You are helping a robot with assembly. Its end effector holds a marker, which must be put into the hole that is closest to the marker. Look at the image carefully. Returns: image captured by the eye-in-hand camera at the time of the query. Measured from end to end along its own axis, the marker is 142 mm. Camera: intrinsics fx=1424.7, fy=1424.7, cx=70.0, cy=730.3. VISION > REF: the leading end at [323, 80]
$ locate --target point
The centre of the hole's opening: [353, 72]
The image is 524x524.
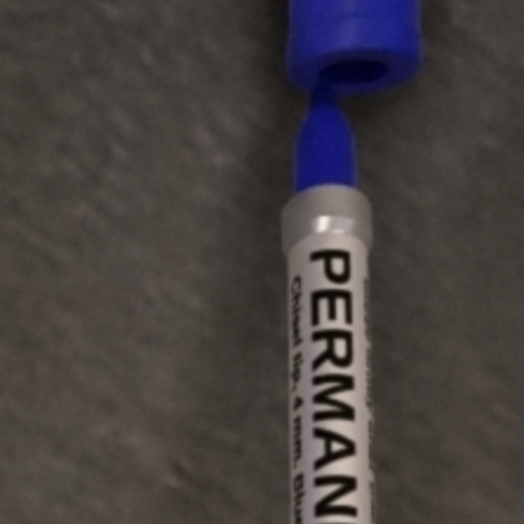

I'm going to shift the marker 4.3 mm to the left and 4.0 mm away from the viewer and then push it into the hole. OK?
No. That move goes the wrong way. Tilt the marker's rear end 24° away from the viewer, pivoting on its leading end. Shift the marker 4.3 mm to the right and 4.0 mm away from the viewer. Then slide it straight in.

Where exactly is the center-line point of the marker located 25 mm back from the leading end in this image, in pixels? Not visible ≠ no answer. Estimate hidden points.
[325, 227]

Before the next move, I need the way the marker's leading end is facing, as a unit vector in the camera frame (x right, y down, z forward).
[0.04, -0.95, 0.32]

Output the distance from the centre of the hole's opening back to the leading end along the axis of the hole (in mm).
2.1 mm

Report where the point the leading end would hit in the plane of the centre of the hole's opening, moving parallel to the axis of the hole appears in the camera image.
[323, 64]
